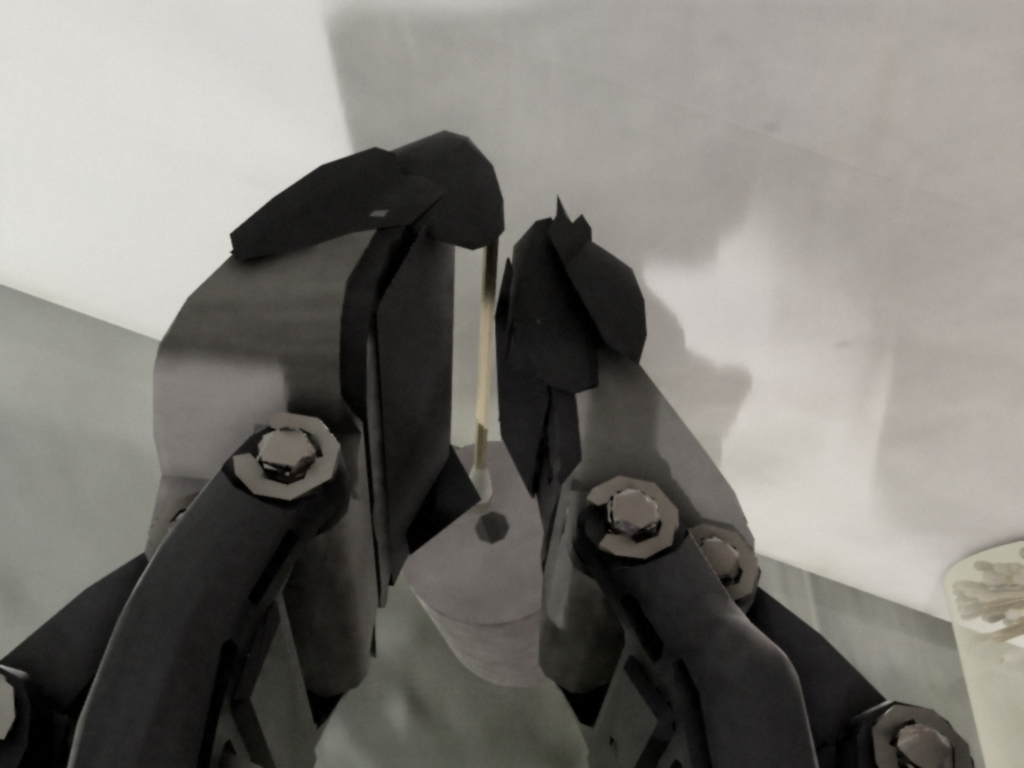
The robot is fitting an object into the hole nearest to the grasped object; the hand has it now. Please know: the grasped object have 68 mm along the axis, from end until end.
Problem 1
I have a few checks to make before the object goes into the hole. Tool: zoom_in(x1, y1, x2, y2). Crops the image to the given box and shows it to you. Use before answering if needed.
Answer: zoom_in(360, 390, 580, 610)
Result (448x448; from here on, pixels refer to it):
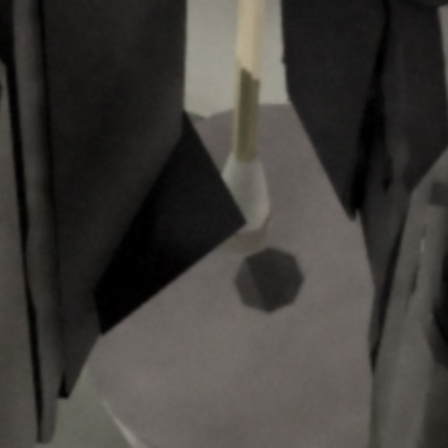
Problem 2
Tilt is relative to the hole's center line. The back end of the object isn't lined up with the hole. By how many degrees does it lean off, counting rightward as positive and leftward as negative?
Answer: +14°
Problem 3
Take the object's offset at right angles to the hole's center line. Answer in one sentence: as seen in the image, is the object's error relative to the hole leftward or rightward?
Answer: Its error is leftward.
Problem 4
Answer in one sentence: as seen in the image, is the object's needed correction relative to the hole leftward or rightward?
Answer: Its needed correction is rightward.
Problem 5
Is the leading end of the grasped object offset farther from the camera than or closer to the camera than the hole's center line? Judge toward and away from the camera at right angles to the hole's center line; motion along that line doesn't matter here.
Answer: closer
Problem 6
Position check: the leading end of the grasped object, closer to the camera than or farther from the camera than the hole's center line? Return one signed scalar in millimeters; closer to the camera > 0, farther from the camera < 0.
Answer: 2.9
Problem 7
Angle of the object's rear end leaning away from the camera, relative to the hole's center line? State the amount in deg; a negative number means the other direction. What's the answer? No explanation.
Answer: 9
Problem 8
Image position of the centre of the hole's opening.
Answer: (269, 280)
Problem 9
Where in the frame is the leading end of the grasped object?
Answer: (239, 242)
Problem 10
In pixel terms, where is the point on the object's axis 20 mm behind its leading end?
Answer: (247, 100)
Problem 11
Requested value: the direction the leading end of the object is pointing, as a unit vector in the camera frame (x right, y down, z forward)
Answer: [-0.06, 0.68, 0.73]
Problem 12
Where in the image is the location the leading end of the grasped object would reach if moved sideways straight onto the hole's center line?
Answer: (243, 209)
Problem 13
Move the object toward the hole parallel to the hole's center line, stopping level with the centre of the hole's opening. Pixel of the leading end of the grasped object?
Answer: (266, 310)
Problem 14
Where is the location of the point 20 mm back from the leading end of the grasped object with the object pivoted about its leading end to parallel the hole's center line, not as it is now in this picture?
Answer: (202, 145)
